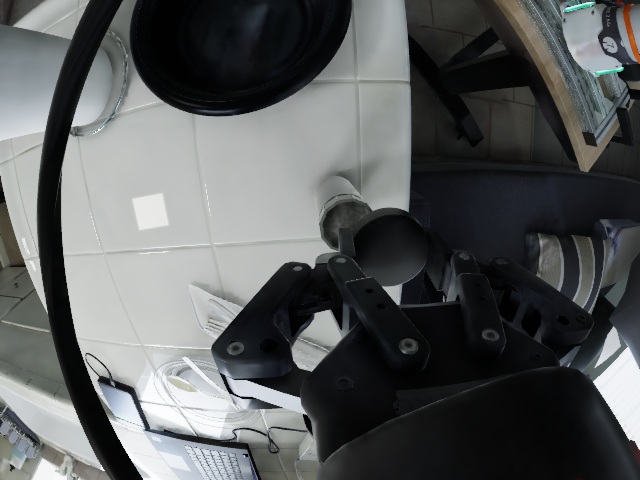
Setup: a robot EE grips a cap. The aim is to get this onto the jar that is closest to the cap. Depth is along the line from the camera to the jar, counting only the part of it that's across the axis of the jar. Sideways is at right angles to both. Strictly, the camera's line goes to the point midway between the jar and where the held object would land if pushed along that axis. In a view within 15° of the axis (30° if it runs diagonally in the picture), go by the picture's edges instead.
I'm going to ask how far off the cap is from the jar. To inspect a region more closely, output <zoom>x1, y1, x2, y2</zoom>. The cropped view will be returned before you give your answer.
<zoom>290, 130, 450, 290</zoom>
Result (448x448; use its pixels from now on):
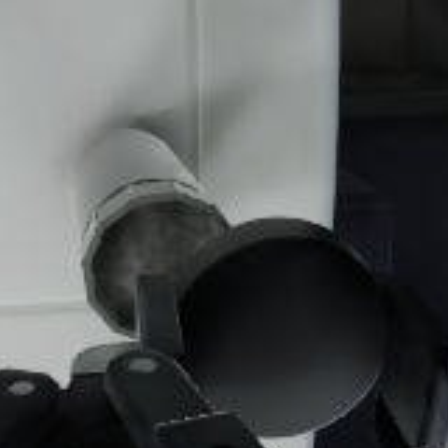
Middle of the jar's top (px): (164,271)
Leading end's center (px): (272,317)
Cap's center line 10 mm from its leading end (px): (280,340)
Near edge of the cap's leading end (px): (224,229)
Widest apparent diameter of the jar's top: 163 px
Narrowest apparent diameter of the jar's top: 151 px
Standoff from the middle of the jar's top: 29 mm
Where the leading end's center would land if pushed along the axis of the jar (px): (239,270)
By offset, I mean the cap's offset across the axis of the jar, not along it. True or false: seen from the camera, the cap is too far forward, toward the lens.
False
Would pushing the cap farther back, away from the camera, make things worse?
Yes
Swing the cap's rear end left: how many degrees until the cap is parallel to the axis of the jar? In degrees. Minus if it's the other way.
-7
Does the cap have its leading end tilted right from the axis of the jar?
Yes
